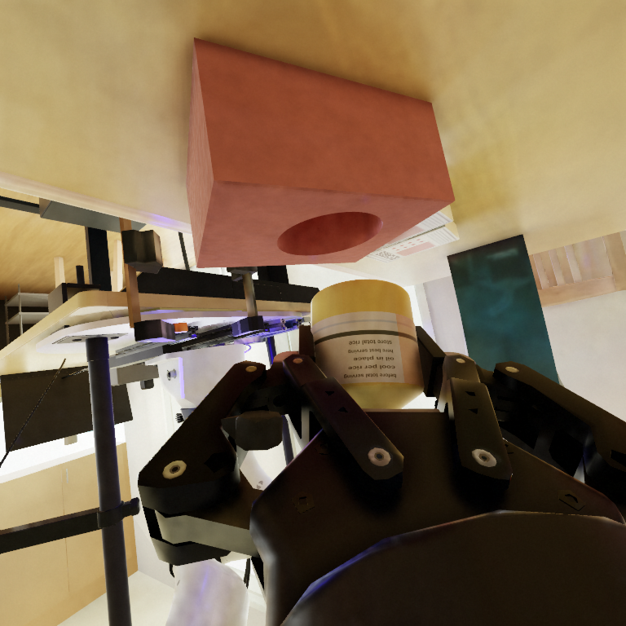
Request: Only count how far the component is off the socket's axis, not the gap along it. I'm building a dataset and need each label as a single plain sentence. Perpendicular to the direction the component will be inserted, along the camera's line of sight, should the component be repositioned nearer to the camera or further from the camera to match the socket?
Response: It should be repositioned nearer to the camera.
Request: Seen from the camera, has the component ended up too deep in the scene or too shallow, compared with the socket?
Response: Too deep
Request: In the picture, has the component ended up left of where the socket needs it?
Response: No
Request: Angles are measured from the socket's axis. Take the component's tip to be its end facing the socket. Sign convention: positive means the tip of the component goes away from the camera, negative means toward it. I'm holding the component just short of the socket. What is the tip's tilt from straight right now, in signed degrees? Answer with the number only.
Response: 17
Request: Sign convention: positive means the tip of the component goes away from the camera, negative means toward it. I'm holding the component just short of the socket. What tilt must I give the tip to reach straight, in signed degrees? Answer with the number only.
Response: -17
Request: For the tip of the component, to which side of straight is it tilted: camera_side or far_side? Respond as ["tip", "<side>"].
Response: ["tip", "far_side"]
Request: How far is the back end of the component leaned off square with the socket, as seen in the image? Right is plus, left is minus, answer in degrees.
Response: -6°
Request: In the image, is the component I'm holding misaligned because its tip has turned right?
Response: Yes
